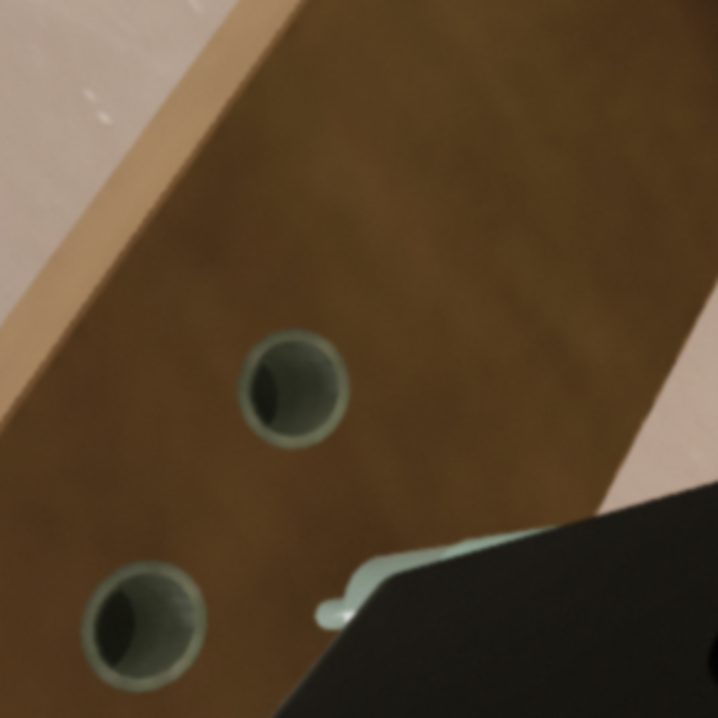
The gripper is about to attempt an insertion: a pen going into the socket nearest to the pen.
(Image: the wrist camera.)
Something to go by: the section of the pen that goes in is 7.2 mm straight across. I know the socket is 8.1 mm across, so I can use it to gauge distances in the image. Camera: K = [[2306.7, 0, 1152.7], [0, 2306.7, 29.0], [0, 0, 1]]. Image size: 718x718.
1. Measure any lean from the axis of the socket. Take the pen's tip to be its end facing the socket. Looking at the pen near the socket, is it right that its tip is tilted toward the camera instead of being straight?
Yes
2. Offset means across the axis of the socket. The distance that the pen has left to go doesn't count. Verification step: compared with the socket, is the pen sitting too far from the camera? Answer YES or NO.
YES
